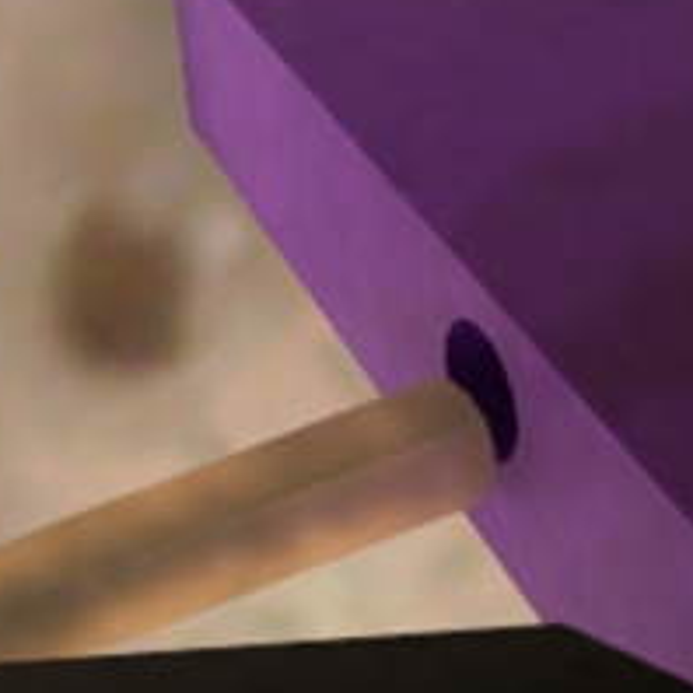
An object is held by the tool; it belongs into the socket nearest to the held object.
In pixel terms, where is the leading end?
[446, 443]
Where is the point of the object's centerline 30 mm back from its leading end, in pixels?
[100, 578]
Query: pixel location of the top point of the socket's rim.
[455, 319]
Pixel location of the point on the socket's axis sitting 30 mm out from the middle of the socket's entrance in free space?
[108, 523]
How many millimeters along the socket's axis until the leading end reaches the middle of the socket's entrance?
3.4 mm
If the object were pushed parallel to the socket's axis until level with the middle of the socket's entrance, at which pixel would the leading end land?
[491, 427]
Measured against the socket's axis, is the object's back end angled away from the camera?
no
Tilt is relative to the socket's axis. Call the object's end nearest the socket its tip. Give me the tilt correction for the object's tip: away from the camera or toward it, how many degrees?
Toward the camera, 15°
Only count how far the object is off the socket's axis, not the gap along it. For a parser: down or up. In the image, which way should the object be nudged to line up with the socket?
up
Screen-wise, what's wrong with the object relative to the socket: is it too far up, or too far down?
It's too far down on the screen.
